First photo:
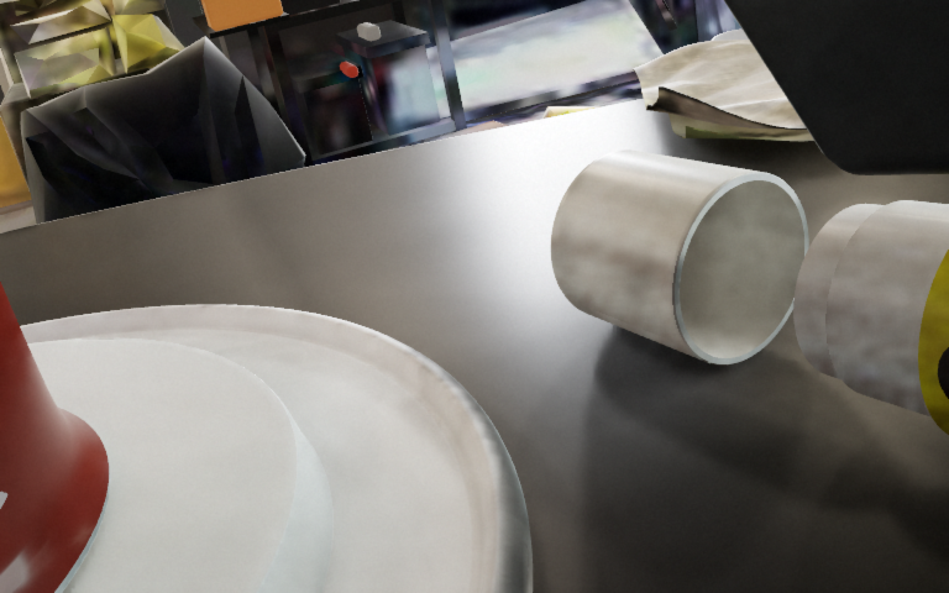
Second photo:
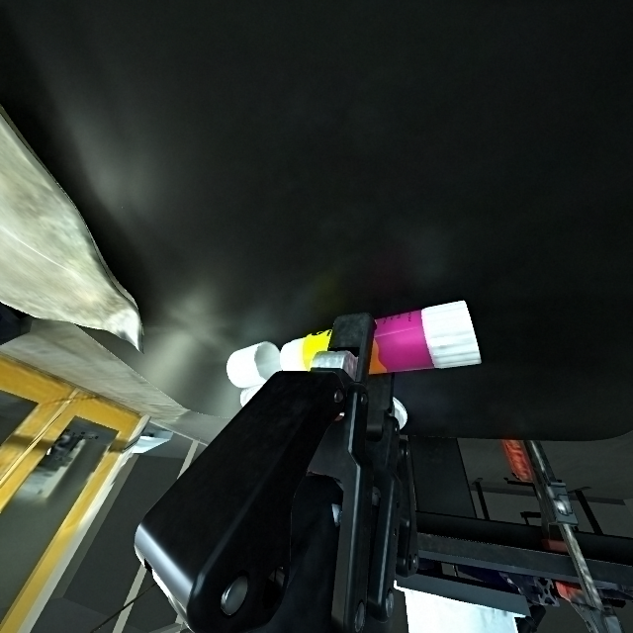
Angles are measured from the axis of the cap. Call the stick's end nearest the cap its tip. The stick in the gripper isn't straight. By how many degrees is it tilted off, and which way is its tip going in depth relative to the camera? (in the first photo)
3°, tip away from the camera
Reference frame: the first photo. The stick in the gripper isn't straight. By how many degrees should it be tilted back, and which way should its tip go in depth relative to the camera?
3°, tip toward the camera
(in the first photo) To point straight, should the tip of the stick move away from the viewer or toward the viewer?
toward
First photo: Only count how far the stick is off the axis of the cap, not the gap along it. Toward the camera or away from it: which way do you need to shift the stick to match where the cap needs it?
Away
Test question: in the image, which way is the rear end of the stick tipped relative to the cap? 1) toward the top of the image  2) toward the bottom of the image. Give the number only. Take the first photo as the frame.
1
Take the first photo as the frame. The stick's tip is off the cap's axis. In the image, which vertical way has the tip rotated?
Down
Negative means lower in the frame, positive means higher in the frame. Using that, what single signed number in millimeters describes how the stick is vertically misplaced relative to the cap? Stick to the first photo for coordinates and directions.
+1 mm
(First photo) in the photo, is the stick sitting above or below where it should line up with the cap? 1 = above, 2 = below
1
